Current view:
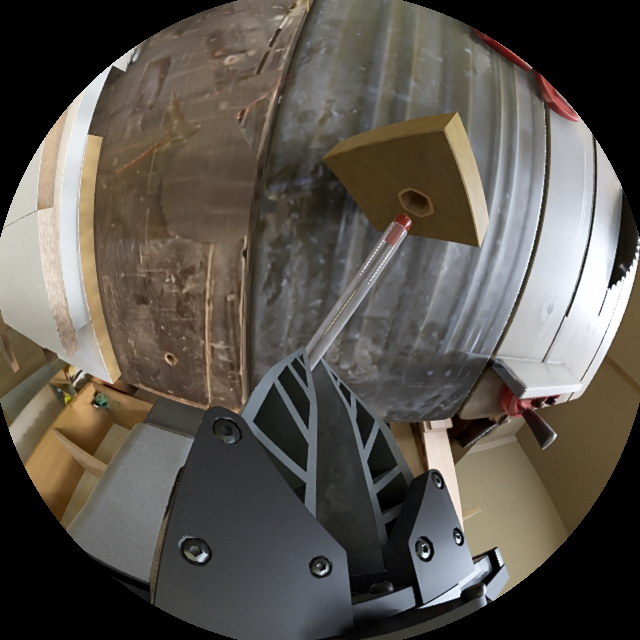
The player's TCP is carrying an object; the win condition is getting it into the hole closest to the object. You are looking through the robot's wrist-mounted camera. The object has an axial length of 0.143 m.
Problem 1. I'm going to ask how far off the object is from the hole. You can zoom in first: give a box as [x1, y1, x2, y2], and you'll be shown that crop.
[360, 180, 470, 290]
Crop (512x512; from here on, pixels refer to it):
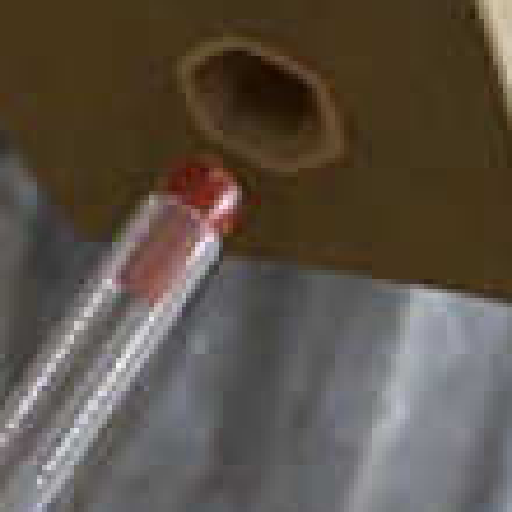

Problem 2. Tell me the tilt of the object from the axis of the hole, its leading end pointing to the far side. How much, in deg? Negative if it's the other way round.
-12

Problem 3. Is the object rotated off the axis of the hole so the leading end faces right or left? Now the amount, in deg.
0°

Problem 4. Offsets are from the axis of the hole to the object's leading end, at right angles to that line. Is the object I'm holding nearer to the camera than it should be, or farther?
It's farther than it should be.

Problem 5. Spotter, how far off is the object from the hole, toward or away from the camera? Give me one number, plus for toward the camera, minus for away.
-2 mm

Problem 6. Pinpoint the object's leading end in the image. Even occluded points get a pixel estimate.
(214, 173)

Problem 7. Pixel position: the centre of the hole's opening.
(258, 107)

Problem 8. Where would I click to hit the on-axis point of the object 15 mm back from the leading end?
(126, 304)

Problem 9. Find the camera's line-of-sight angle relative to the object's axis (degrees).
66°

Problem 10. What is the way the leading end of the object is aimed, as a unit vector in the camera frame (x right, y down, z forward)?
[0.56, -0.81, -0.16]

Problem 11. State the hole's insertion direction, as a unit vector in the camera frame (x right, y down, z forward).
[0.57, -0.82, 0.05]

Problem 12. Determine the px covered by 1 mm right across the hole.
11.3

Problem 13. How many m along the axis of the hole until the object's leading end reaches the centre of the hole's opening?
0.008 m

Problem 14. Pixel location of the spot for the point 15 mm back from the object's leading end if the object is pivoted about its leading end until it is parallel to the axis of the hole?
(135, 293)

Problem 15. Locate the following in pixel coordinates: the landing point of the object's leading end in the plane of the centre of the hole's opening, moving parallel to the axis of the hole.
(249, 119)

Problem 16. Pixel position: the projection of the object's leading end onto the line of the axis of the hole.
(223, 161)
